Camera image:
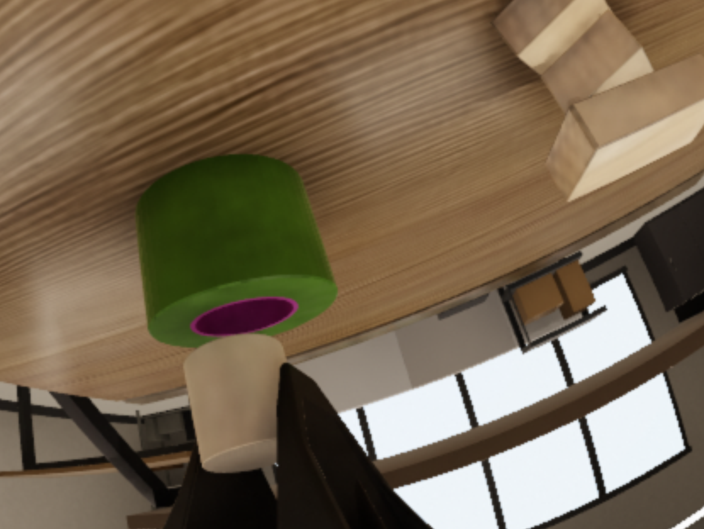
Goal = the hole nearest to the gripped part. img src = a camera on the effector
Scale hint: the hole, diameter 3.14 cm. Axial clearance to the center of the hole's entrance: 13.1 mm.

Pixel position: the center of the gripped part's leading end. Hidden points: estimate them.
(233, 358)
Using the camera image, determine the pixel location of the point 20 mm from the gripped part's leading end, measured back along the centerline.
(248, 421)
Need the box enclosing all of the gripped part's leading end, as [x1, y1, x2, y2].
[183, 332, 282, 380]
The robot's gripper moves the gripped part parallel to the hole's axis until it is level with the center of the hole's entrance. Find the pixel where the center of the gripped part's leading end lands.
(224, 316)
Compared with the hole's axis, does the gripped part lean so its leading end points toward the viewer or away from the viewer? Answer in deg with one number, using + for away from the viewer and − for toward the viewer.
13
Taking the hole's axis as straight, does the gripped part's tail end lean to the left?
no
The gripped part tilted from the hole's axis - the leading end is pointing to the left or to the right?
left
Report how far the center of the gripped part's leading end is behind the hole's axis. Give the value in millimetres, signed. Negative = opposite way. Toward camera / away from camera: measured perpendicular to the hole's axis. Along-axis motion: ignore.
-6
